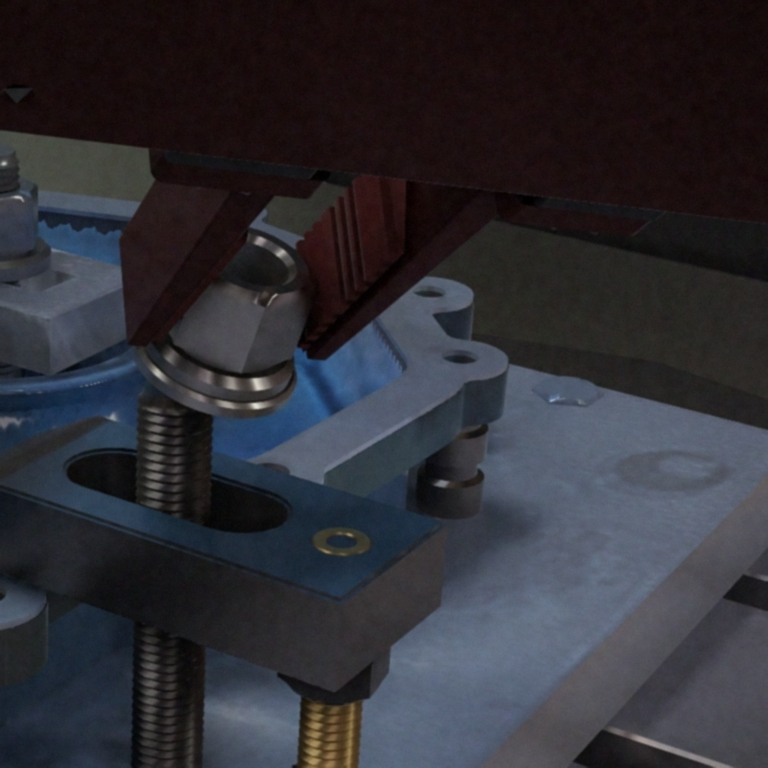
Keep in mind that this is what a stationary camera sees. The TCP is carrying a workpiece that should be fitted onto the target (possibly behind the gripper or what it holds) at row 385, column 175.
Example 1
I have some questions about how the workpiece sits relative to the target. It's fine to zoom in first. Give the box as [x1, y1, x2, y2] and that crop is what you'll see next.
[100, 220, 350, 470]
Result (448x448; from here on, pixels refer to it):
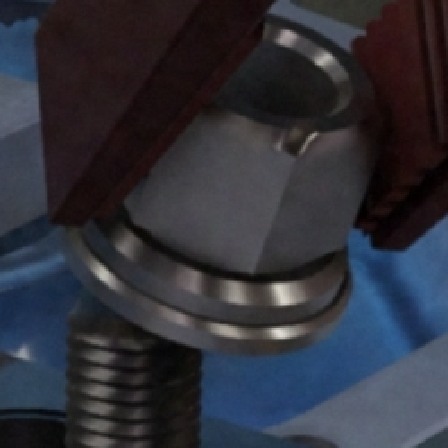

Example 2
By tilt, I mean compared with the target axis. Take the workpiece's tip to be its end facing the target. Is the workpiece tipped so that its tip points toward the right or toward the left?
Its tip points toward the left.

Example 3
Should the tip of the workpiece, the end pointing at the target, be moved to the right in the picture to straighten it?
Yes

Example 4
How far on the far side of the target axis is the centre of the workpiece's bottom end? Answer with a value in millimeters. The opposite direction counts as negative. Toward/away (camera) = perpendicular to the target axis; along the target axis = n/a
-3.2

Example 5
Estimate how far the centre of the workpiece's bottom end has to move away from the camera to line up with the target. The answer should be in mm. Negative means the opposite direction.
3.2

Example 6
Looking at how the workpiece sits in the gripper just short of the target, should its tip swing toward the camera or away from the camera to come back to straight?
Its tip should swing 12.3° toward the camera.

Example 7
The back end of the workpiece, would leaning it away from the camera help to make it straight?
Yes

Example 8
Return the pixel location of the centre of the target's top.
[135, 297]

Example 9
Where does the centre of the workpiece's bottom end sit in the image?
[203, 261]

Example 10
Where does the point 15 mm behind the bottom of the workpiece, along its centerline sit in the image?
[243, 147]

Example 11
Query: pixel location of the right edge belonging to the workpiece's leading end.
[346, 296]

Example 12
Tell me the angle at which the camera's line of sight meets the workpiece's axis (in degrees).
57.1

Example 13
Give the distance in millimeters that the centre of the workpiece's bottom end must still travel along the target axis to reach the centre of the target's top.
5.6 mm

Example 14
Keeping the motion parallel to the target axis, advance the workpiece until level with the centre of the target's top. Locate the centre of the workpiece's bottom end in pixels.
[201, 310]

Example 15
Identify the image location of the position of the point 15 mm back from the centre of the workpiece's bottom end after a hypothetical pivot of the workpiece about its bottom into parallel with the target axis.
[207, 128]

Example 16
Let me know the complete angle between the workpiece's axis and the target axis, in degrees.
19.1
